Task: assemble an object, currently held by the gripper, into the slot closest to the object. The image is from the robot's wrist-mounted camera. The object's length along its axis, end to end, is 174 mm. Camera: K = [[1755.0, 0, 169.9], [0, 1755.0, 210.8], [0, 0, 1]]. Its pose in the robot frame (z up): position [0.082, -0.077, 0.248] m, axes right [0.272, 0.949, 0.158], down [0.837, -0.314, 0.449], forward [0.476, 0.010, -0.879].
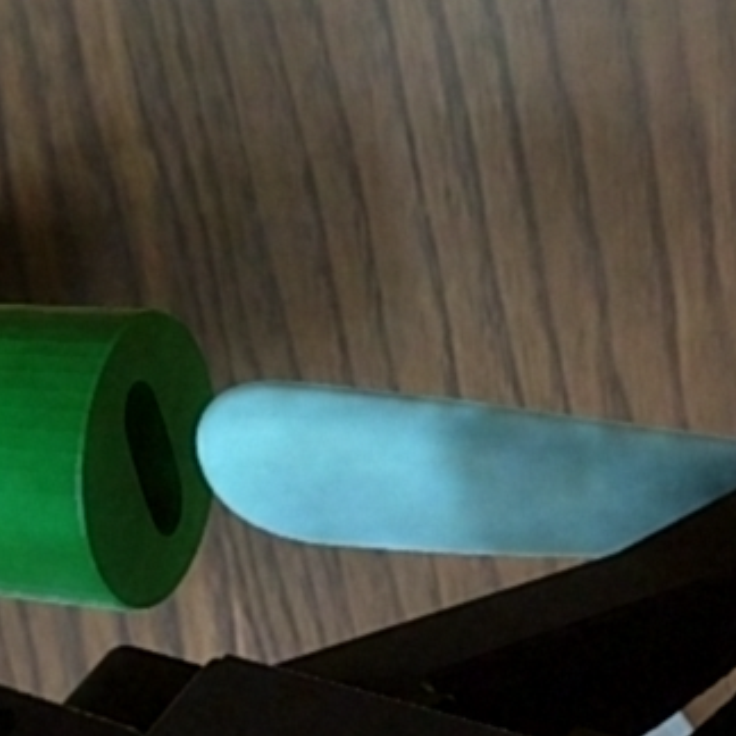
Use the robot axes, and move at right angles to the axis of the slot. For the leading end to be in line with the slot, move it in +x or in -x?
+x

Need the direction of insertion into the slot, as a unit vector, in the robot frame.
[-0.03, -0.84, -0.54]

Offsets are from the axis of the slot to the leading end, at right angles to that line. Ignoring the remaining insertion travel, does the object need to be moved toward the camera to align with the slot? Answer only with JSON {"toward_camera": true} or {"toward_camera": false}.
{"toward_camera": false}

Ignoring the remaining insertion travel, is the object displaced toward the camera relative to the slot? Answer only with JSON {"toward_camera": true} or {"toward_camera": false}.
{"toward_camera": true}

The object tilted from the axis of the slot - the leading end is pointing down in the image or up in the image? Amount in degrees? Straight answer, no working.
1° up

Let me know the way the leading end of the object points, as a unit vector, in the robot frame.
[0.05, -0.78, -0.63]

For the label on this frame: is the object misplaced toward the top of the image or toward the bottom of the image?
Top

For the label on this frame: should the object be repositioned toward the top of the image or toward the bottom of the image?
Bottom

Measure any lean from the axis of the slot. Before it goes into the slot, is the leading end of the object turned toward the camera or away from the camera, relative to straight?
away

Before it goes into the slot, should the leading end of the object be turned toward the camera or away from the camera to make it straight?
toward
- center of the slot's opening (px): (154, 459)
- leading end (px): (206, 454)
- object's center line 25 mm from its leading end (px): (391, 471)
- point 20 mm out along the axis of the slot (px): (297, 470)
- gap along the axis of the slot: 0.0125 m
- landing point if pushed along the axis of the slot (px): (114, 447)
